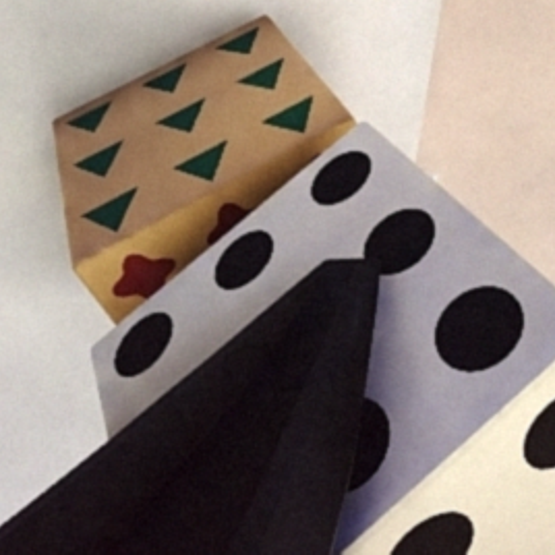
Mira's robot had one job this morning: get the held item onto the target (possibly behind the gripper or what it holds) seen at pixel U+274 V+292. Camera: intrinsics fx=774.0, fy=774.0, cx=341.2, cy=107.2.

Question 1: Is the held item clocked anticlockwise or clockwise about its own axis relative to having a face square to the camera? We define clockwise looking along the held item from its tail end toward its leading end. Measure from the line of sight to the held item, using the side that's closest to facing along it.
anticlockwise

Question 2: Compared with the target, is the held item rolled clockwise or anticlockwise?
anticlockwise

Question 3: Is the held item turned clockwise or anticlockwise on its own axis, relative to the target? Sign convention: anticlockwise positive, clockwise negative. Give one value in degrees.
11.7

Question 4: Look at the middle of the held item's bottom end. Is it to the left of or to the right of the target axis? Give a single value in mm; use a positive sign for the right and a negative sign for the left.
4.9

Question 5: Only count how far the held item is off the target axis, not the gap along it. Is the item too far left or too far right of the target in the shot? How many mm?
Right, 4.9 mm

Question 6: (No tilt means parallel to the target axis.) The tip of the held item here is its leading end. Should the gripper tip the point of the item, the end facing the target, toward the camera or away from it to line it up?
Toward the camera

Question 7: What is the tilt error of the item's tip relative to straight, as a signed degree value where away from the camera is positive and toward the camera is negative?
+4.1°

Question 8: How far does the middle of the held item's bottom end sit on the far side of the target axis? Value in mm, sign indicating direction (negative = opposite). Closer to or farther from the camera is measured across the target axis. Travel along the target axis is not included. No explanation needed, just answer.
-4.1

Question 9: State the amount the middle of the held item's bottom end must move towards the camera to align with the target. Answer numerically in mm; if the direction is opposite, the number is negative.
-4.1

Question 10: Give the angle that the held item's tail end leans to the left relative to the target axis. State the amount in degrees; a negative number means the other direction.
-3.5
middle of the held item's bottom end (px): (318, 323)
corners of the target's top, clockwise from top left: (68, 268), (356, 116), (432, 310), (204, 442)
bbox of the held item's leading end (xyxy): [85, 115, 499, 496]
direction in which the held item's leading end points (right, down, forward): [-0.40, -0.36, 0.84]
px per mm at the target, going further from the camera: 3.6
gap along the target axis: 16.6 mm
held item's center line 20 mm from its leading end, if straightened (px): (361, 406)
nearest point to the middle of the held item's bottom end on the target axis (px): (301, 350)
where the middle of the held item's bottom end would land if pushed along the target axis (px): (289, 267)
